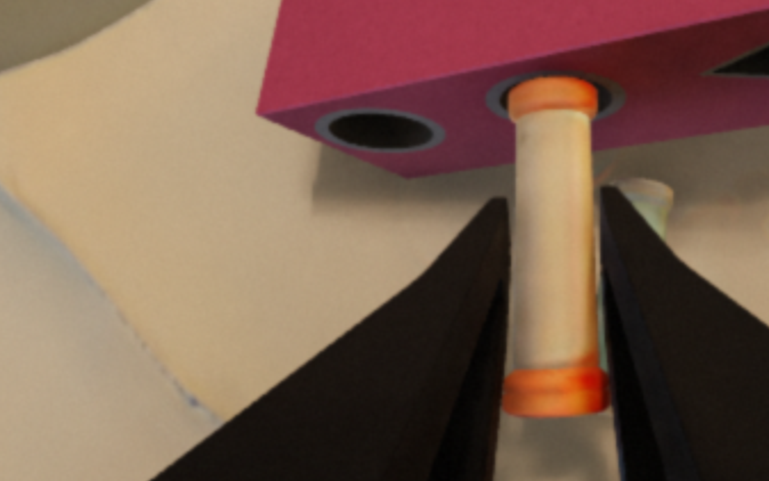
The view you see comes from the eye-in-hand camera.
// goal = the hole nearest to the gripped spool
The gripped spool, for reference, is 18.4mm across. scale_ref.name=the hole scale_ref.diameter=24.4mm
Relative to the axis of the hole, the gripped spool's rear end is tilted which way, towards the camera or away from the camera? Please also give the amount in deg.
2° away
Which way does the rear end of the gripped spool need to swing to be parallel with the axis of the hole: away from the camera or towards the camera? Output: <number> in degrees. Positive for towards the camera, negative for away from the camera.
2
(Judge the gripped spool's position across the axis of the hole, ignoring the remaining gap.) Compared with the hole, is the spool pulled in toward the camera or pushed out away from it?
Pulled in
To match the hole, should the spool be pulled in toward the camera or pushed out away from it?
Pushed out
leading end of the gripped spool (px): (552, 91)
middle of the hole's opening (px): (555, 100)
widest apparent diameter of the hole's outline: 112 px
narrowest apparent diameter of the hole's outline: 45 px
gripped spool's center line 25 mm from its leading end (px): (554, 212)
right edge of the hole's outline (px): (612, 100)
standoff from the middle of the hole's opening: 0 mm
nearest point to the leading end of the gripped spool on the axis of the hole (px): (555, 102)
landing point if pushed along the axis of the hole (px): (552, 89)
